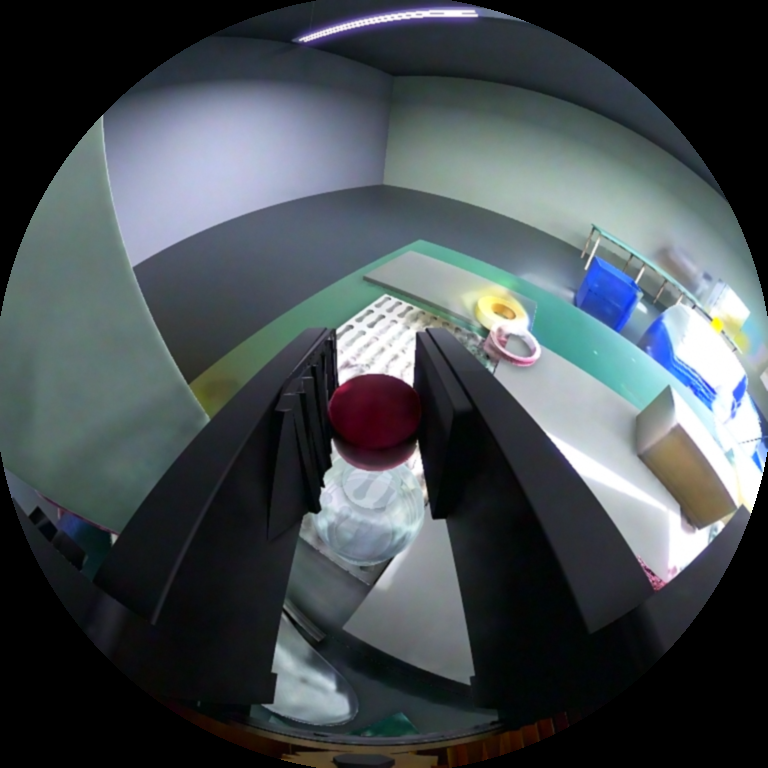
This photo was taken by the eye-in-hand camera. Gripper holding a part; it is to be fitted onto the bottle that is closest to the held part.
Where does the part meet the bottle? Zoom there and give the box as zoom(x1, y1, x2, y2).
zoom(290, 360, 450, 520)
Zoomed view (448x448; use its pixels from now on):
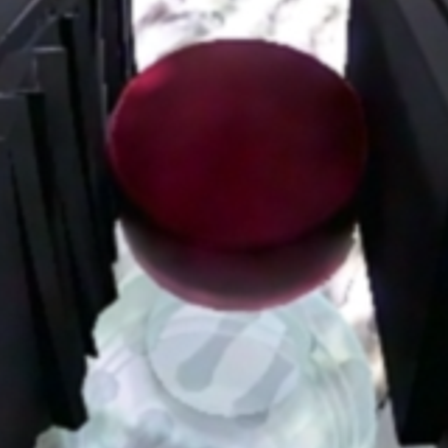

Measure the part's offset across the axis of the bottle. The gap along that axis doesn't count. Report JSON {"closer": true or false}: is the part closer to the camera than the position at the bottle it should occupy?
{"closer": false}

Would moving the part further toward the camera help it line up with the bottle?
Yes

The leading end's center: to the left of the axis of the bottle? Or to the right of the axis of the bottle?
Left

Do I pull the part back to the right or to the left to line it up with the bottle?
right

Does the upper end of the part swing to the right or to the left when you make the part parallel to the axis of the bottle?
Right

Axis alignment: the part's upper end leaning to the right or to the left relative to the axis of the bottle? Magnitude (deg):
4° left
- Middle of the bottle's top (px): [229, 337]
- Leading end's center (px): [238, 207]
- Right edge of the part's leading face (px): [357, 218]
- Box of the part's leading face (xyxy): [120, 115, 356, 315]
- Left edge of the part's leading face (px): [123, 195]
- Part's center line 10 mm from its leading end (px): [238, 153]
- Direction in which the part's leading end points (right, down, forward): [-0.02, 0.67, 0.74]
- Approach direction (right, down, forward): [-0.09, 0.65, 0.76]
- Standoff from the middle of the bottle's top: 25.8 mm
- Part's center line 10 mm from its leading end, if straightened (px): [245, 156]
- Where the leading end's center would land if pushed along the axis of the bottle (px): [227, 299]
